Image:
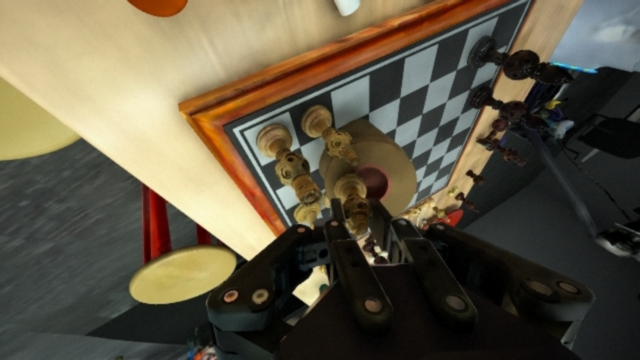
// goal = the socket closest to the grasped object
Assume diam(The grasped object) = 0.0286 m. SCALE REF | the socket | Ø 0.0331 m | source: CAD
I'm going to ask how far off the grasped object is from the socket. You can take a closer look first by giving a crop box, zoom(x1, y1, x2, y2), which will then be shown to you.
zoom(280, 160, 390, 270)
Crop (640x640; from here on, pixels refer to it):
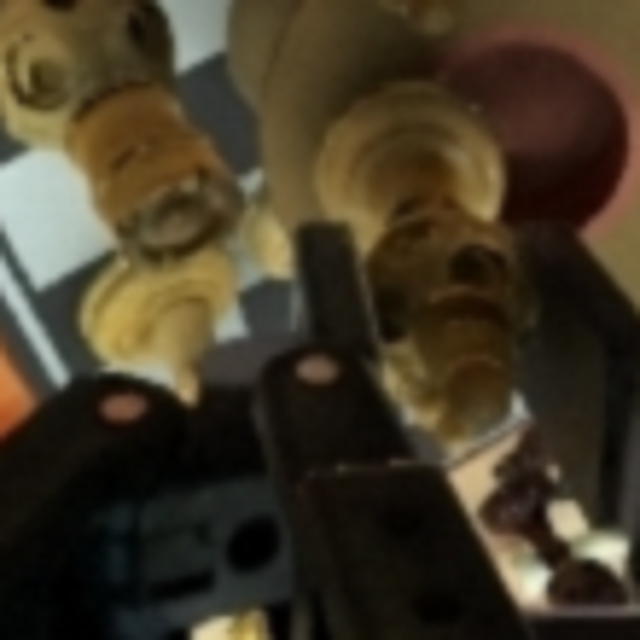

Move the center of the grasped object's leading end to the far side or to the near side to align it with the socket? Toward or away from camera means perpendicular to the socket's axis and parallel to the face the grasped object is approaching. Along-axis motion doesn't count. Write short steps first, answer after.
Leading end at (407, 164), socket at (517, 146)
Gap along the axis ≈ 3.2 mm
Pushed straight in, it lands at (408, 156)
Its miss has a component of 11.4 px to the far side
Scale that way ≈ 5.97 px/mm
Offset = 11.4 / 5.97 = 1.9 mm
Final answer: near side

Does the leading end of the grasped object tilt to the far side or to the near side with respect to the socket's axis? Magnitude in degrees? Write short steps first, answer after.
Leading end at (407, 164)
50 mm back along its center line: (459, 321)
If it were straight, that would be at (389, 339)
The difference has a component of 17.5 px to the near side
At about 7.42 px/mm, that's 17.5 / 7.42 = 2.4 mm
Its back end leans asin(2.4 / 50) = 3° that way, so its leading end points to the far side
Final answer: far side, 3°

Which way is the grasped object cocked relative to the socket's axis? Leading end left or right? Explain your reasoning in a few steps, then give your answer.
Leading end at (407, 164)
50 mm back along its center line: (459, 321)
If it were straight, that would be at (389, 339)
The difference has a component of 70.3 px right
At about 8.68 px/mm, that's 70.3 / 8.68 = 8.1 mm
Its back end leans asin(8.1 / 50) = 9° that way, so its leading end points left
Final answer: left
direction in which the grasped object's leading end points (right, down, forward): [0.01, -0.33, 0.94]
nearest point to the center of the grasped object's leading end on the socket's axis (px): (517, 154)
